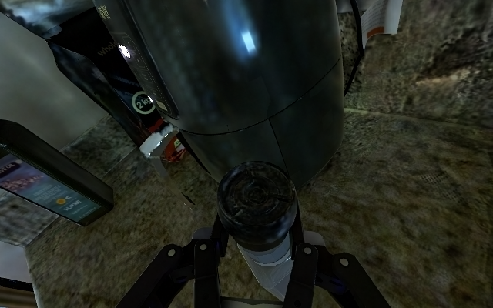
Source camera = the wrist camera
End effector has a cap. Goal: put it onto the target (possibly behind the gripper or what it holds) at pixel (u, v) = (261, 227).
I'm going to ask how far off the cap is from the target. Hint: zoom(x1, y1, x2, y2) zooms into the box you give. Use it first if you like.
zoom(210, 170, 310, 270)
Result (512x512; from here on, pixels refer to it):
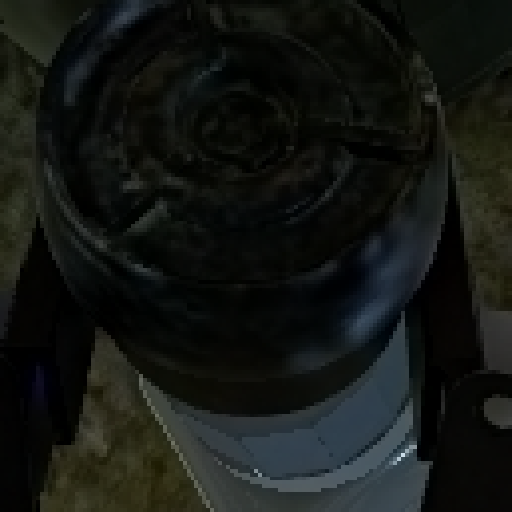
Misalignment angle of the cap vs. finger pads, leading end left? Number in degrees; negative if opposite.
0
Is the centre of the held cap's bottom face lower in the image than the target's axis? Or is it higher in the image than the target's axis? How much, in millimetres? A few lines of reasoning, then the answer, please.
Leading end at (250, 258), target at (261, 295)
Gap along the axis ≈ 5.7 mm
Pushed straight on, it lands at (259, 273)
Its miss has a component of 21.6 px up in the image
Scale that way ≈ 6.34 px/mm
Offset = 21.6 / 6.34 = 3.4 mm
Answer: 3.4 mm higher
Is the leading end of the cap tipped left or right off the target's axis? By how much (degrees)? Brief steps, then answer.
Leading end at (250, 258)
30 mm back along its center line: (240, 152)
If it were straight, that would be at (189, 163)
The difference has a component of 50.2 px right
At about 7.49 px/mm, that's 50.2 / 7.49 = 6.7 mm
Its rear end leans asin(6.7 / 30) = 13° that way, so its leading end points left
Answer: 13° left
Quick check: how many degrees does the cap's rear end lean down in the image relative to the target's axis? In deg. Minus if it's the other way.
-2
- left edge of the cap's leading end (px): (95, 262)
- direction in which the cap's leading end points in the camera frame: [0.08, 0.69, 0.72]
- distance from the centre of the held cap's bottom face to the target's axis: 3.4 mm
